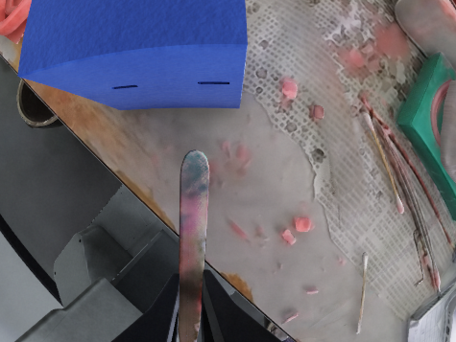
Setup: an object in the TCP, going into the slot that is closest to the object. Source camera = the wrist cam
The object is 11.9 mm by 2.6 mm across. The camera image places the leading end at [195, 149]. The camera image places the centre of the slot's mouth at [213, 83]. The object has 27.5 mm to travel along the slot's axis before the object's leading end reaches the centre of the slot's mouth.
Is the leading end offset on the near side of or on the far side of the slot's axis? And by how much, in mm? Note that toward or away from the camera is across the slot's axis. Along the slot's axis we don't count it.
far side, 1.3 mm
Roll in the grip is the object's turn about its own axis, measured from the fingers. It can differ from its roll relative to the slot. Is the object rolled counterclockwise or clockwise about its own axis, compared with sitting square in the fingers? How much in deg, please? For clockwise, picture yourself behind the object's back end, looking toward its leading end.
counterclockwise, 3 deg
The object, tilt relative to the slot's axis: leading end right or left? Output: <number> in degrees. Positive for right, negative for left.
0
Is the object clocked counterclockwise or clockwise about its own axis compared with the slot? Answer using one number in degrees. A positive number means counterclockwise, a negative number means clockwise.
-7
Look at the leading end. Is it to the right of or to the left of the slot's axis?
left
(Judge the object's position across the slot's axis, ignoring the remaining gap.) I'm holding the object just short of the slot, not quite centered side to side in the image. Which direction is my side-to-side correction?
Rightward.
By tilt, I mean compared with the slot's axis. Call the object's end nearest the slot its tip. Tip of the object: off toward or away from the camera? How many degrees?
Away, 2°
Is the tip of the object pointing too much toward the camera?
No
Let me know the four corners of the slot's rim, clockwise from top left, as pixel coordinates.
[197, 81], [229, 82], [229, 84], [198, 84]
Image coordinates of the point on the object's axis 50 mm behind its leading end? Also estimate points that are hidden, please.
[191, 267]
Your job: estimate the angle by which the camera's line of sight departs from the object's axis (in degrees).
87 deg
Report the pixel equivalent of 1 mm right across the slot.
2.5
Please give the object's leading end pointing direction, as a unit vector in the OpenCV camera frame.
[0.03, -0.99, -0.14]
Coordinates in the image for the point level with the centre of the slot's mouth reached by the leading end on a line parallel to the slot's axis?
[197, 83]
